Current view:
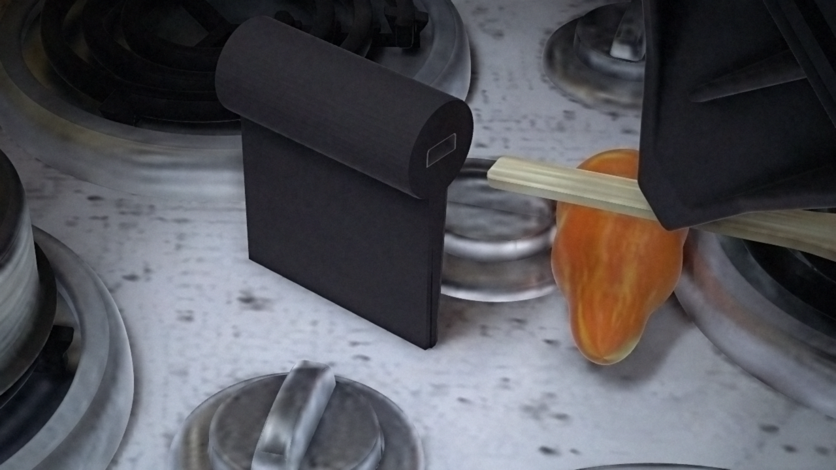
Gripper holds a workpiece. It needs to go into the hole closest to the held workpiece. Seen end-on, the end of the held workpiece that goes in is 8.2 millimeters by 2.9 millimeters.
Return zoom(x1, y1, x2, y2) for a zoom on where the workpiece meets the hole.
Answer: zoom(390, 70, 640, 320)
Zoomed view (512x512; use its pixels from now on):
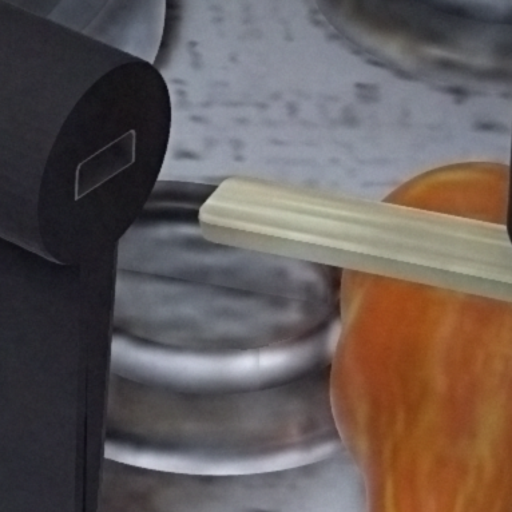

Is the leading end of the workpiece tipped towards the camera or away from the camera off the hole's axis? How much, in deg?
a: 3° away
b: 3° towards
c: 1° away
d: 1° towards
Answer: a

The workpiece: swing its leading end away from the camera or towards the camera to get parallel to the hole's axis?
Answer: towards

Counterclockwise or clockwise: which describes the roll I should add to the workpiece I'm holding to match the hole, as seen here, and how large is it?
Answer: Clockwise, 10°.

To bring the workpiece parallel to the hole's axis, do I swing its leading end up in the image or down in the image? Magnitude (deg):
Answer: 11° up

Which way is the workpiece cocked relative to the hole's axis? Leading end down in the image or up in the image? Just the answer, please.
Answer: down

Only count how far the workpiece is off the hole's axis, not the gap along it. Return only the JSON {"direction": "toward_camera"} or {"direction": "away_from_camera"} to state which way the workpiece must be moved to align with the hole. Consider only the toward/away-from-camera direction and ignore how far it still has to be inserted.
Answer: {"direction": "toward_camera"}
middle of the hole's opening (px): [105, 163]
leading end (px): [215, 205]
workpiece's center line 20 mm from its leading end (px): [382, 237]
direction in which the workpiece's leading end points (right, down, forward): [-0.82, -0.18, 0.54]
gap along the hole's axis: 12 mm
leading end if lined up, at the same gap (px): [197, 205]
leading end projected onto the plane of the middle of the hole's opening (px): [123, 164]
